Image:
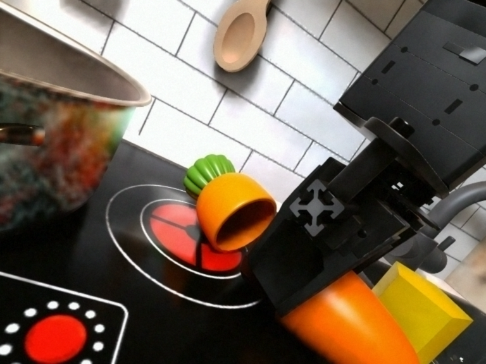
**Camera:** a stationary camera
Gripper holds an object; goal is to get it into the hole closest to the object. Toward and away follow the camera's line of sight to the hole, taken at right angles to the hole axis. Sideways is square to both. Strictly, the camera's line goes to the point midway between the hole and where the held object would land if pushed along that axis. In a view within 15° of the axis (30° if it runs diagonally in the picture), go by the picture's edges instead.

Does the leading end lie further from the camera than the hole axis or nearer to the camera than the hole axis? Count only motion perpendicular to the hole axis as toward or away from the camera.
Further
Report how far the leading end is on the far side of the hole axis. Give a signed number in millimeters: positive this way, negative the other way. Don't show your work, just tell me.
4.3
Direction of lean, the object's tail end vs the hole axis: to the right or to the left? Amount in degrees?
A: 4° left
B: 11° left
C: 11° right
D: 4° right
C
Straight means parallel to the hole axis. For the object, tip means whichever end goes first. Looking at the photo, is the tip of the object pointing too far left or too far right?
It's pointing too far left.
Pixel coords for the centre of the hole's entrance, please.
(246, 226)
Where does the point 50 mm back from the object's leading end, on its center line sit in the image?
(363, 337)
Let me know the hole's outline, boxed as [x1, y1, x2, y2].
[216, 200, 274, 250]
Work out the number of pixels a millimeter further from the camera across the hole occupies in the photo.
1.0
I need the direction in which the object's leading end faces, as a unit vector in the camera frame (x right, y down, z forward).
[-0.66, -0.48, 0.58]
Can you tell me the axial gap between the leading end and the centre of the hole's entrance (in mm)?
13.9 mm
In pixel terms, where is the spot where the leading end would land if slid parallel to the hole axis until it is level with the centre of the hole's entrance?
(249, 229)
